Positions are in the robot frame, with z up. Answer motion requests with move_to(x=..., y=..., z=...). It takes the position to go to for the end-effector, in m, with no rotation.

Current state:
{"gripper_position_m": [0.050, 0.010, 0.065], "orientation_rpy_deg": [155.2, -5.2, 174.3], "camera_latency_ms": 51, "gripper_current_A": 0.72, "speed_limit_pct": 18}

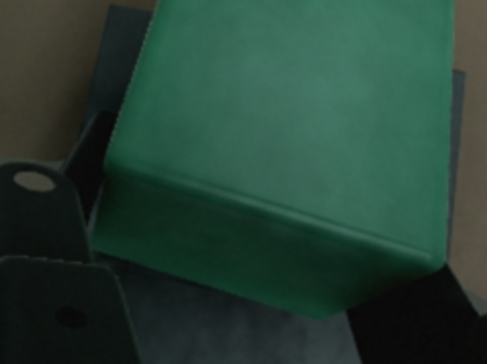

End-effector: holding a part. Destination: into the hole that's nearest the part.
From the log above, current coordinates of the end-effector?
[0.050, 0.010, 0.065]

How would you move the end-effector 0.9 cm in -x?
move_to(x=0.041, y=0.010, z=0.065)
